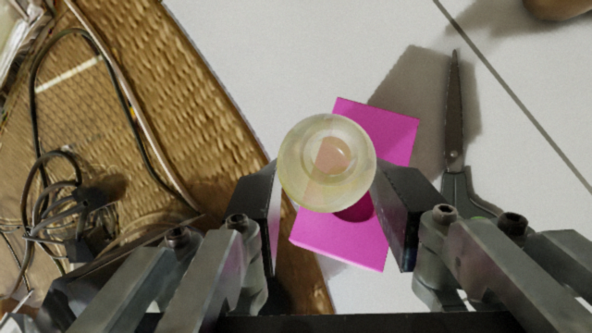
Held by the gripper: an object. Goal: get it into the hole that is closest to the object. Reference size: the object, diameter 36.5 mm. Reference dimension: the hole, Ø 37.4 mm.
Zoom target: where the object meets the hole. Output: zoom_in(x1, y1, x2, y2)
zoom_in(150, 0, 460, 310)
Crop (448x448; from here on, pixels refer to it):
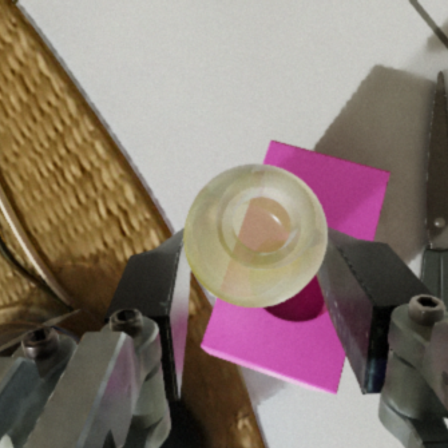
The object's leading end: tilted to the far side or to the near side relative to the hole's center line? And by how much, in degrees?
Far side, 12.0 degrees
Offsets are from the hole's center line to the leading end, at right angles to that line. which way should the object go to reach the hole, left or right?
right
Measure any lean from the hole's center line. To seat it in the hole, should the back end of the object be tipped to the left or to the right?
left
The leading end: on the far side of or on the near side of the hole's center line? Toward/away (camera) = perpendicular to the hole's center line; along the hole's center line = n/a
Far side
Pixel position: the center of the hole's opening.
(294, 275)
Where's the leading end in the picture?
(244, 250)
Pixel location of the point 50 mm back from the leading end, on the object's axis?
(251, 240)
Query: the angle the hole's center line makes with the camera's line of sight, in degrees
15.3 degrees
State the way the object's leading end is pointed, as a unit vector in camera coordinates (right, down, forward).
[0.04, 0.08, 1.00]
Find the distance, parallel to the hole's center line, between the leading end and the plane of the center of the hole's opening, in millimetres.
6 mm
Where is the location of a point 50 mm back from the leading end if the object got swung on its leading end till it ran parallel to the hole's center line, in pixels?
(247, 201)
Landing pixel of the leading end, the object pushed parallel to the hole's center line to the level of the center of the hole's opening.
(243, 254)
